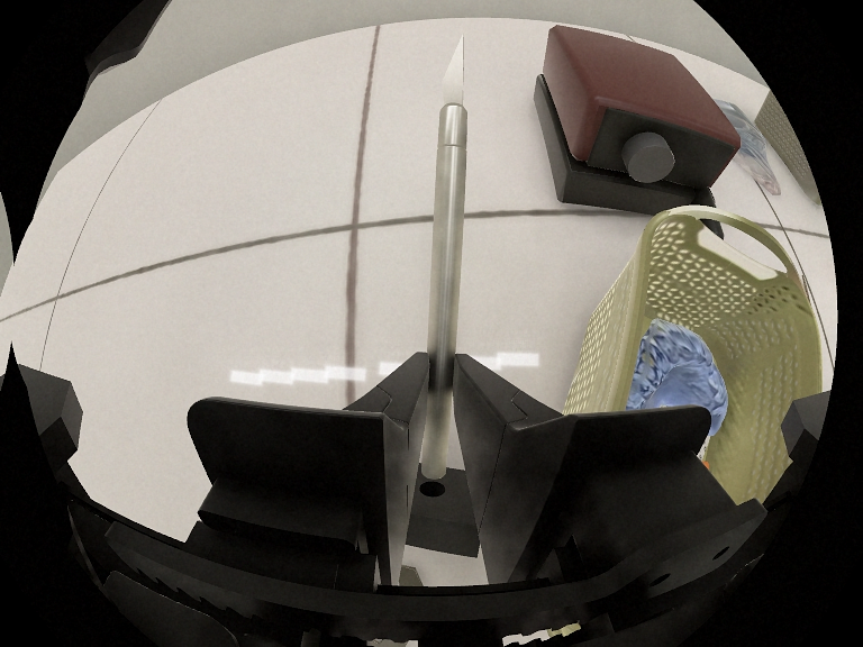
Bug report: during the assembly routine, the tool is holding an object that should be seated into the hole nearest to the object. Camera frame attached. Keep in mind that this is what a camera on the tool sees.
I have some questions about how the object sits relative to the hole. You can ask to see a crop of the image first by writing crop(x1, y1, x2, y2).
crop(350, 380, 510, 540)
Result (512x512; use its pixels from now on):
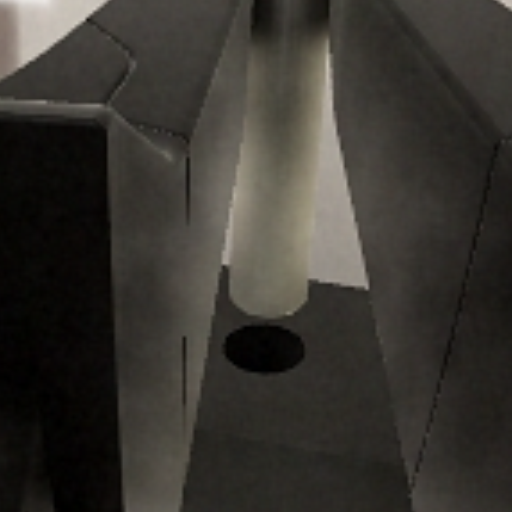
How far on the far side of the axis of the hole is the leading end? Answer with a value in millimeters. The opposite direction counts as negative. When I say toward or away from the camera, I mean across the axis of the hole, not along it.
-2.8
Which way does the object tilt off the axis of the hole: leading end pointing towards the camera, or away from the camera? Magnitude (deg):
Away, 1 degree
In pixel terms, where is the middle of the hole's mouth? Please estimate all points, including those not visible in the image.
(264, 348)
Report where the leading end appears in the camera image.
(267, 298)
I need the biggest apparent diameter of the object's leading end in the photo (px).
77 px
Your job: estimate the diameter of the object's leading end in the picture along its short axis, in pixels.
46 px
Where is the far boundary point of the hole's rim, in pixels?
(266, 323)
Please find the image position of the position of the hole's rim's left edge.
(222, 345)
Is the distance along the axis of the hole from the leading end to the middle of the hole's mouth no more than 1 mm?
No
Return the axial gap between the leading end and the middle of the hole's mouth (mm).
10.3 mm
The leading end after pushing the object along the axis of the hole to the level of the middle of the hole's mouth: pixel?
(263, 361)
